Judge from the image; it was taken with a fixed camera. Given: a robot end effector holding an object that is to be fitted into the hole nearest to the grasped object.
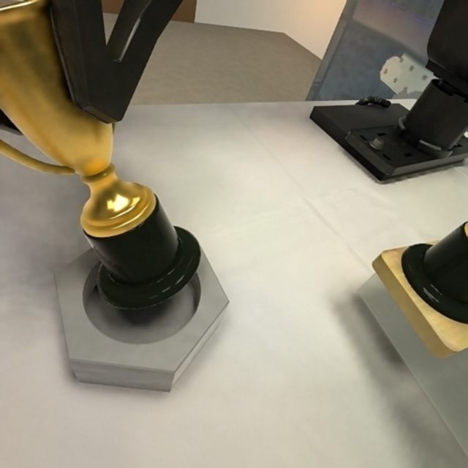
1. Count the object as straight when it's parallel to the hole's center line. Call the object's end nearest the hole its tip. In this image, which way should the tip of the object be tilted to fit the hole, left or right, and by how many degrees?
Left, 23 degrees

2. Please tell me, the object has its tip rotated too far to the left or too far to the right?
Too far to the right.

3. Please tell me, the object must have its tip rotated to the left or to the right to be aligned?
To the left.

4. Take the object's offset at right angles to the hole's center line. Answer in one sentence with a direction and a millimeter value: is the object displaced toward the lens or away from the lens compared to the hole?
It is displaced 5.9 mm away from the lens.

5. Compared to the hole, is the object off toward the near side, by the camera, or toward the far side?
Toward the far side, 5.9 mm.

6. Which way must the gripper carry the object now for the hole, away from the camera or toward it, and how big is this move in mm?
Toward the camera, 5.9 mm.

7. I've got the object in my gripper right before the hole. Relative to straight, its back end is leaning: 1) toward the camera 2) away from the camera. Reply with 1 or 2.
2

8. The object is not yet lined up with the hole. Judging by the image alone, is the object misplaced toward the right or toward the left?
Toward the right

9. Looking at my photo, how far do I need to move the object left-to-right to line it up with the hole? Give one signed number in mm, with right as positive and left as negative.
-2.0 mm

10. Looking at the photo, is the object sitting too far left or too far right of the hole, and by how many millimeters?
Too far right, 2.0 mm
